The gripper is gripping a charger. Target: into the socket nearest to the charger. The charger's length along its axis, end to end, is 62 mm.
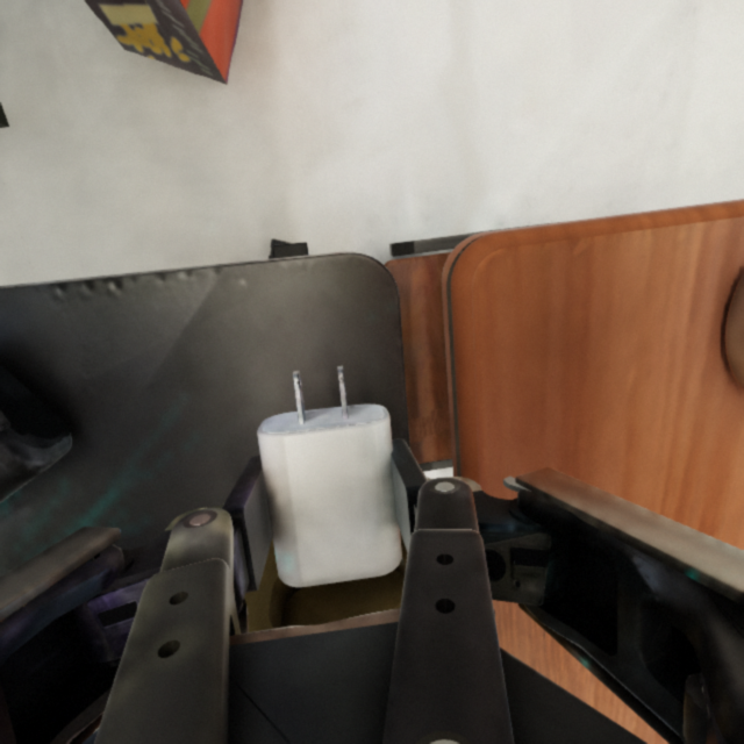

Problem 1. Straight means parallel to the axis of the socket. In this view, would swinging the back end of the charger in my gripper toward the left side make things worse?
No

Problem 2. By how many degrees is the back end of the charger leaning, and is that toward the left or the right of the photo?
8°, toward the right.

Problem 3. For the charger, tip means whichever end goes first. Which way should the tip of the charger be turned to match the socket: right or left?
Right

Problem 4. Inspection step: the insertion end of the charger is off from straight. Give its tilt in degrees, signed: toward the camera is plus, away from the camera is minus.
8°

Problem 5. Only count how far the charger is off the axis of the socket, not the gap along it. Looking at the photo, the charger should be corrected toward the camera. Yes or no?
Yes

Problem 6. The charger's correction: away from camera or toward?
Toward the camera.

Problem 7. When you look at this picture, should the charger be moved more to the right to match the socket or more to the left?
left

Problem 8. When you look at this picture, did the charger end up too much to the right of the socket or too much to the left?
right
